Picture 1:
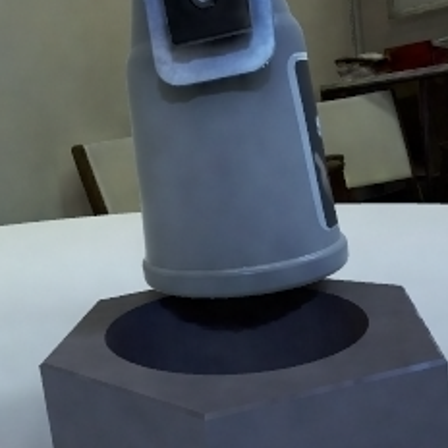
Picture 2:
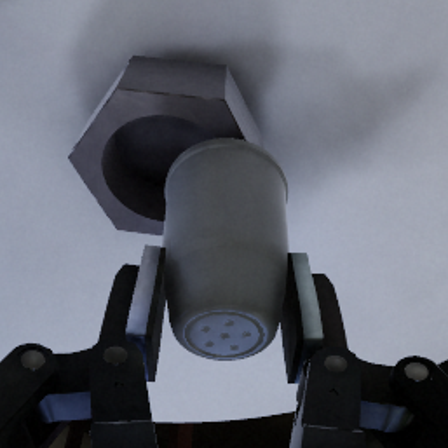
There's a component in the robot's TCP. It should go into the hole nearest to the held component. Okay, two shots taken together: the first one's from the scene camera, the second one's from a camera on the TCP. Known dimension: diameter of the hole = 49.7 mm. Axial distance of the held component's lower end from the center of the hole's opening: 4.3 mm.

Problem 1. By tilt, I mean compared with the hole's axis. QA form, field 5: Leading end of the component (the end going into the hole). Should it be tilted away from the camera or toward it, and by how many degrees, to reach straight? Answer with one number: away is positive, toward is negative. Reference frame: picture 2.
-2°

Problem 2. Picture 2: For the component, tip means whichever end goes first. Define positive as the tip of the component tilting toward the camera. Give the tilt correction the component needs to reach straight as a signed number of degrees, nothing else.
2

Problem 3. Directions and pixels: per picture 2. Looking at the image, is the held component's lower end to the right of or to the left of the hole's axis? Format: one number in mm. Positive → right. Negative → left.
23

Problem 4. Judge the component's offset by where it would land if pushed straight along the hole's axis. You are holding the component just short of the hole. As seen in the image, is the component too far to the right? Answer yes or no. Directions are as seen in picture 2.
Yes

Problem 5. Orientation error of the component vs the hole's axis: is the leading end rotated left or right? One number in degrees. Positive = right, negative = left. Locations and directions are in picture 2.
0
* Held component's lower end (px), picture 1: (242, 269)
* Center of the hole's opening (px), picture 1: (228, 322)
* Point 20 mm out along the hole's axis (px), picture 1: (216, 224)
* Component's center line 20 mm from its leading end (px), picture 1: (229, 184)
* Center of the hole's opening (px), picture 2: (165, 172)
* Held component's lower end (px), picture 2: (226, 188)
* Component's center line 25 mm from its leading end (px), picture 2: (225, 229)
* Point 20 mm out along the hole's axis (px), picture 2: (158, 204)
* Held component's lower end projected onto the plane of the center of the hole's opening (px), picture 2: (226, 181)
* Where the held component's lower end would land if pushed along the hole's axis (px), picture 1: (244, 287)

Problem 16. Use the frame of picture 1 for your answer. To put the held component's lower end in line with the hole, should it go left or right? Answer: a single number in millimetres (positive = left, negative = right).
4

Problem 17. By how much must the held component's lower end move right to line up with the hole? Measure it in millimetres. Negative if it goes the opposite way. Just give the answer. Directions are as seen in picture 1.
-4
